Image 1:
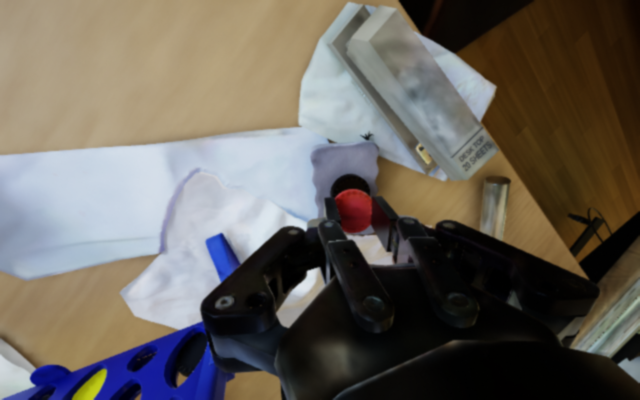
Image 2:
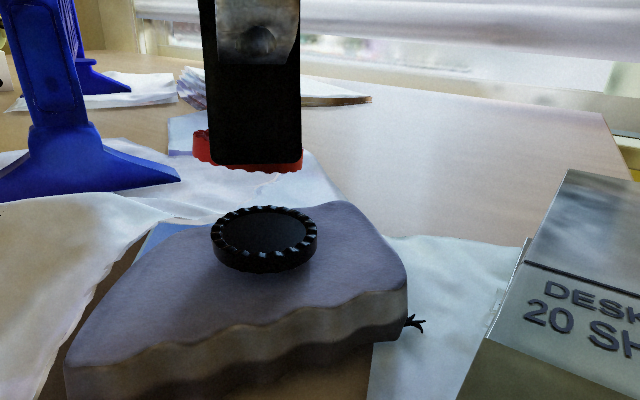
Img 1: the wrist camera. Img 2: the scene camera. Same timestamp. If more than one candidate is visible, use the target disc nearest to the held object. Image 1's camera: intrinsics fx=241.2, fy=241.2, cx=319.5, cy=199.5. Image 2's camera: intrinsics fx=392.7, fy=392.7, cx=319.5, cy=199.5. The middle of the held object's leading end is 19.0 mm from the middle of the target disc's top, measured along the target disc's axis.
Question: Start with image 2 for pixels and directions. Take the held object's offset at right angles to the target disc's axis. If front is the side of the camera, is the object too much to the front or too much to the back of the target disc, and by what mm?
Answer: Too much to the back, 5 mm.

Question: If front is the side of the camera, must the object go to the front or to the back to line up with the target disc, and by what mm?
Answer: To the front, 5 mm.

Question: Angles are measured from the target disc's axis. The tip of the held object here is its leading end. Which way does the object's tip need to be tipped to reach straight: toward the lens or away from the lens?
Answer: Away from the lens, by 9.0°.

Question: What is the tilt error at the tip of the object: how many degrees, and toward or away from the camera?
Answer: 9.0° toward the camera
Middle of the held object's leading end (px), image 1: (352, 209)
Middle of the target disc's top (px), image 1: (351, 195)
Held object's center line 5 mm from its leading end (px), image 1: (354, 211)
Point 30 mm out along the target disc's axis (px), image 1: (366, 210)
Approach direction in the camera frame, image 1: [-0.21, -0.37, 0.90]
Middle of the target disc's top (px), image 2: (264, 227)
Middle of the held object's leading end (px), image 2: (248, 160)
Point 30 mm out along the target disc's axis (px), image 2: (263, 128)
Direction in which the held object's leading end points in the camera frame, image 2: [-0.16, 0.95, 0.26]
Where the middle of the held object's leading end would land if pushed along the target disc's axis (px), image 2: (250, 219)
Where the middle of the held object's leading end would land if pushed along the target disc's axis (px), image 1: (344, 200)

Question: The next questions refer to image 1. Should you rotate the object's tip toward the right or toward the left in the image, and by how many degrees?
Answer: Toward the left, 8.4°

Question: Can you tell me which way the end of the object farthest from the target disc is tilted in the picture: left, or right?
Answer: Left
